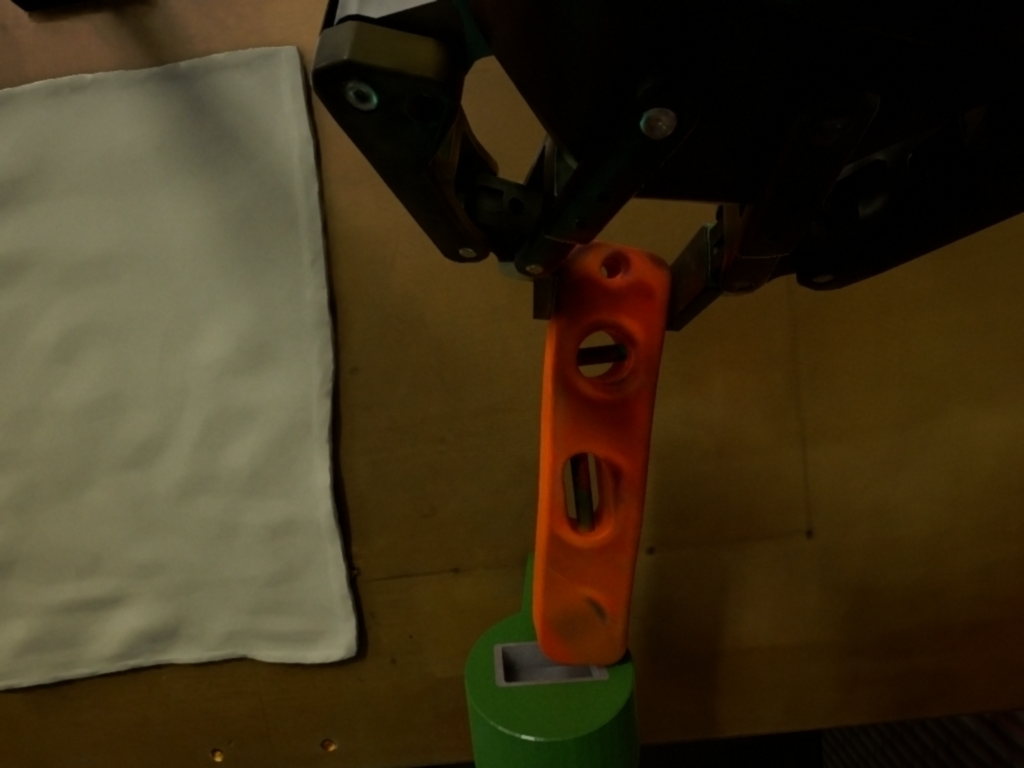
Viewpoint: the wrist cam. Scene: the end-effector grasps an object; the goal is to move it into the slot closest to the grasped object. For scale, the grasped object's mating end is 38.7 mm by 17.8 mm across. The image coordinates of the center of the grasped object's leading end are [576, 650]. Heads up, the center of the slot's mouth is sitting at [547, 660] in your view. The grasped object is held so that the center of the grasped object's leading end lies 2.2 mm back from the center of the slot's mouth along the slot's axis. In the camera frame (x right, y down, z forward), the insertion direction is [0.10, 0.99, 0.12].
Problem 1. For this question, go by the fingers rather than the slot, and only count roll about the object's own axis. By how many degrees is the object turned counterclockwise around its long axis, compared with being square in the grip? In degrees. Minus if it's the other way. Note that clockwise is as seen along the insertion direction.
+1

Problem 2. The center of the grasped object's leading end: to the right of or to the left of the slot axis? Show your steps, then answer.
Leading end at [576, 650], slot at [547, 660]
Gap along the axis ≈ 2.2 mm
Pushed straight in, it lands at [576, 655]
Its miss has a component of 29.2 px right
Scale that way ≈ 2.3 px/mm
Offset = 29.2 / 2.3 = 12.7 mm
So: Right

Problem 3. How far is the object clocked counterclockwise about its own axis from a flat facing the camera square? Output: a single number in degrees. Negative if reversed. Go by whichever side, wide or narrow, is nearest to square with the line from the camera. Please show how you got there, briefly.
Across its leading end, its midline runs from [546, 649] to [606, 652]
Square to the camera, that would run from [546, 645] to [606, 657]
So it's rolled about 12° counterclockwise
So: +12

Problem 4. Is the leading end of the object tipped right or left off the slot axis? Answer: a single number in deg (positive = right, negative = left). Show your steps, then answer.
Leading end at [576, 650]
50 mm back along its center line: [584, 545]
If it were straight, that would be at [567, 543]
The difference has a component of 17.3 px right
At about 2.39 px/mm, that's 17.3 / 2.39 = 7.2 mm
Its tail end leans asin(7.2 / 50) = 8° that way, so its leading end points left
So: -8

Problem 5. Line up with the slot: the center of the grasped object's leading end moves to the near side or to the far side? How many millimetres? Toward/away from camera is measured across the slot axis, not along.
2.0 mm to the near side

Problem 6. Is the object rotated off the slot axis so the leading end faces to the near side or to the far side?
Far side

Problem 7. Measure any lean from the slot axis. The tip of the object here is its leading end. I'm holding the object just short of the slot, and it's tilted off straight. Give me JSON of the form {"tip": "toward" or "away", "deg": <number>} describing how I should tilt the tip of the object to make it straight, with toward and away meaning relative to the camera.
{"tip": "toward", "deg": 2}
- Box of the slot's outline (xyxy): [501, 641, 599, 682]
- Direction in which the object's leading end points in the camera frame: [-0.05, 0.99, 0.17]
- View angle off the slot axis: 50 degrees
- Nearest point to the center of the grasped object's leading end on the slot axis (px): [547, 655]
